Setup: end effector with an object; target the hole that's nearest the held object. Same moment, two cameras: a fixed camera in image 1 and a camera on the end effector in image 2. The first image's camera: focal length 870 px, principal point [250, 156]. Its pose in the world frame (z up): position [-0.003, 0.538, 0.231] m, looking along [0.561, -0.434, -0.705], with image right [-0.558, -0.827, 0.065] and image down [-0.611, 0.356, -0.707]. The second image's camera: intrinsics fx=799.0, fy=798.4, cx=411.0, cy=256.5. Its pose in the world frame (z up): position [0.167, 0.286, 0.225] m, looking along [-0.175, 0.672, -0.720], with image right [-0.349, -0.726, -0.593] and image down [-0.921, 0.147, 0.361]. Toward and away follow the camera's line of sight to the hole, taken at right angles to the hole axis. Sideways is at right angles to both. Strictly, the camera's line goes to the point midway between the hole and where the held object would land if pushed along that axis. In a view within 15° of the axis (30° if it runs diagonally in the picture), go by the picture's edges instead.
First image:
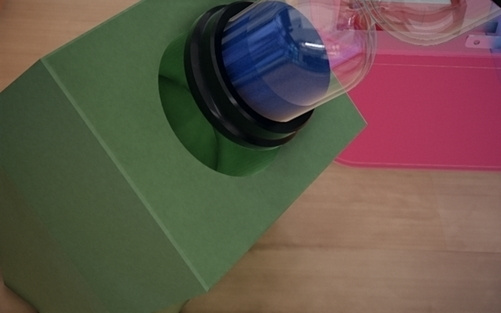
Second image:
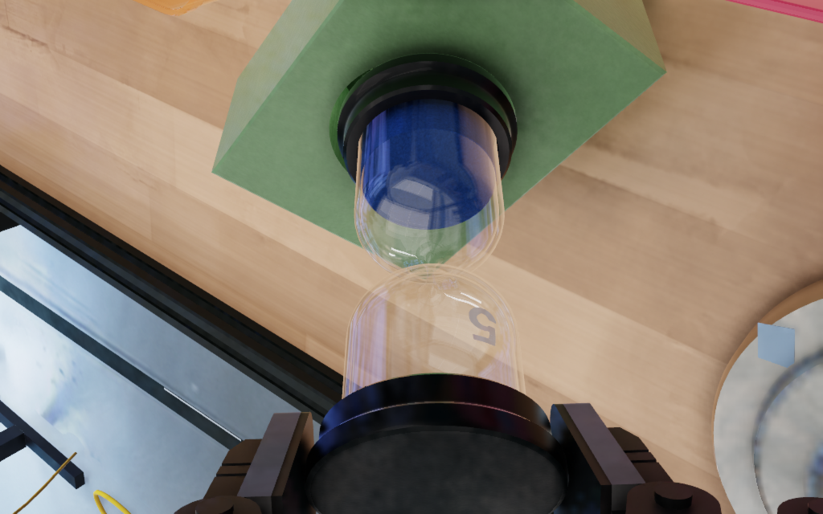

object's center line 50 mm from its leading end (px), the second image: [430, 272]
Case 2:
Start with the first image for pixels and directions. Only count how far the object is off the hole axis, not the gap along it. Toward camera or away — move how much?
6.4 mm toward the camera.
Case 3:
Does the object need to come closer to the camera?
Yes.
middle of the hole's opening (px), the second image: [418, 135]
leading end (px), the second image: [426, 127]
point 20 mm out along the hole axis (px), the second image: [417, 184]
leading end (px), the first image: [242, 79]
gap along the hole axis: 5.1 mm
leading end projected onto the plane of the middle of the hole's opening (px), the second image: [426, 115]
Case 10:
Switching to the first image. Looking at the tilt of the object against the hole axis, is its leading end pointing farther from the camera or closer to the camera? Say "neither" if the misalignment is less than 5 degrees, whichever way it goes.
neither
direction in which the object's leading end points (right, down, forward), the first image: [-0.65, 0.31, 0.69]
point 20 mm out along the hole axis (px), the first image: [267, 75]
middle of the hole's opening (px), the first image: [224, 101]
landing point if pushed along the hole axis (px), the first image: [232, 86]
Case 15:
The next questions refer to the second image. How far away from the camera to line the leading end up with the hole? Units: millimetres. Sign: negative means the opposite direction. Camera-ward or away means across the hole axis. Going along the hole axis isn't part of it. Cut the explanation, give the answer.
6.6
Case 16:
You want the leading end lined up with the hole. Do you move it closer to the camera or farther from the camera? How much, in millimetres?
farther, 6.6 mm
